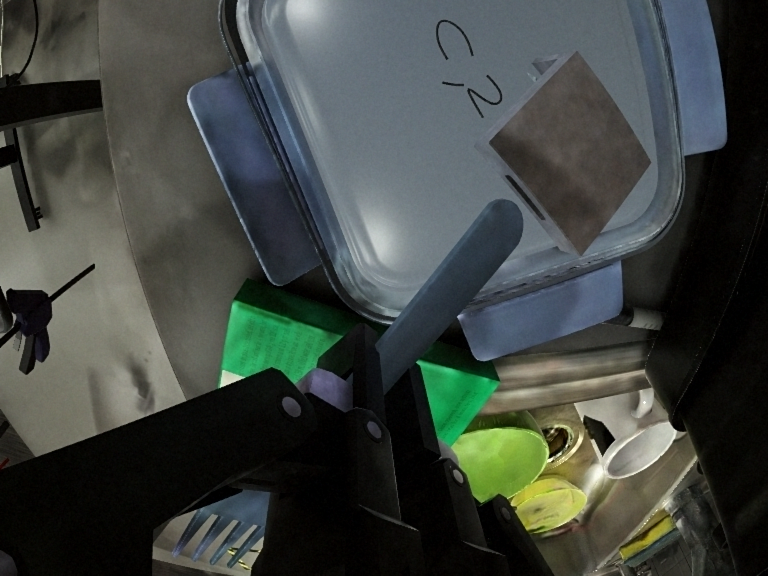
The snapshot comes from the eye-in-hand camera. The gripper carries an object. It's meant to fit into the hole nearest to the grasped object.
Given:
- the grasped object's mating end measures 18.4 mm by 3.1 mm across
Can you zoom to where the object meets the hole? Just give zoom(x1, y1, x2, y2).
zoom(350, 100, 620, 370)
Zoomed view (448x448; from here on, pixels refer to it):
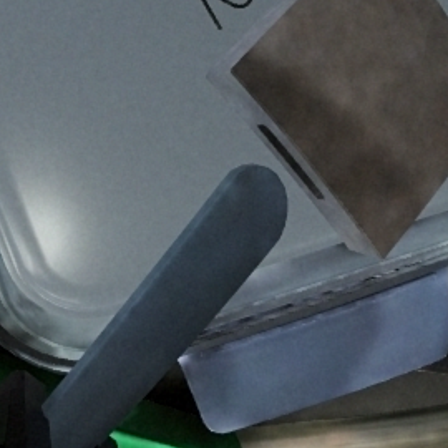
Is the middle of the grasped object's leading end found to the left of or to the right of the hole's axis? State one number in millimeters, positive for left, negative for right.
0
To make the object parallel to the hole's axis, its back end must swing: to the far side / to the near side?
Far side
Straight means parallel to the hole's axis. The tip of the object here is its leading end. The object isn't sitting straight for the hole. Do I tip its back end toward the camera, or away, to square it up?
Away
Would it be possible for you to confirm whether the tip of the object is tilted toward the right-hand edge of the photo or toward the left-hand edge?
It is tilted toward the left-hand edge.
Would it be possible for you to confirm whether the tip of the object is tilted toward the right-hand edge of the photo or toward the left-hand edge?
It is tilted toward the left-hand edge.
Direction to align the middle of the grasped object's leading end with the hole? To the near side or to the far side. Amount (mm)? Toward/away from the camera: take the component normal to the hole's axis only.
0 mm
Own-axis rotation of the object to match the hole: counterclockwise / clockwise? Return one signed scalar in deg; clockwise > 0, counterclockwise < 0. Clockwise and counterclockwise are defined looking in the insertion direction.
-18
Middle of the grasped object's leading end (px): [277, 178]
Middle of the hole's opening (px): [292, 163]
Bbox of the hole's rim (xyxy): [255, 124, 327, 200]
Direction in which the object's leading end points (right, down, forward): [0.65, -0.76, -0.01]
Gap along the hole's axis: 4 mm
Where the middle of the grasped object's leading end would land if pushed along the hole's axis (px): [291, 162]
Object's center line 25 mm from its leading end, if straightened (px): [188, 277]
